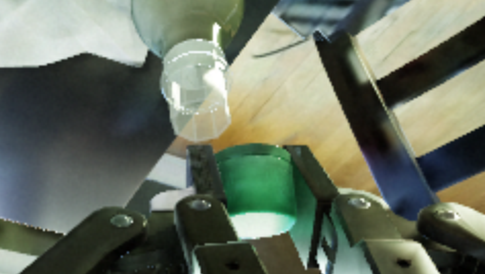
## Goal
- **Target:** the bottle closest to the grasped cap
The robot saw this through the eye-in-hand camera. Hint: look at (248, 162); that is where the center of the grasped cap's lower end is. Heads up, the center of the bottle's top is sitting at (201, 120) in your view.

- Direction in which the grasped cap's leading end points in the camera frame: [-0.01, -0.92, 0.39]
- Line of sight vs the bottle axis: 44°
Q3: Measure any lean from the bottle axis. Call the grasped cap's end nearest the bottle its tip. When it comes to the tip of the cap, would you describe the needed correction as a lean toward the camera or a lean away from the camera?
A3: Away
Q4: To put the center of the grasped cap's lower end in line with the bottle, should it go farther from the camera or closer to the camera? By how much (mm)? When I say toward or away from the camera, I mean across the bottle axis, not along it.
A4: 1.2 mm farther
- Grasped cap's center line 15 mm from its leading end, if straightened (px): (256, 200)
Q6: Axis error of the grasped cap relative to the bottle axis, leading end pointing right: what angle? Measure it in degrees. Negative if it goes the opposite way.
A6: 4
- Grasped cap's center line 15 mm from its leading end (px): (252, 207)
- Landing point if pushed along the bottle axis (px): (239, 111)
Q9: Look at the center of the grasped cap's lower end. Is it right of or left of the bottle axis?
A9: Right
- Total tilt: 16°
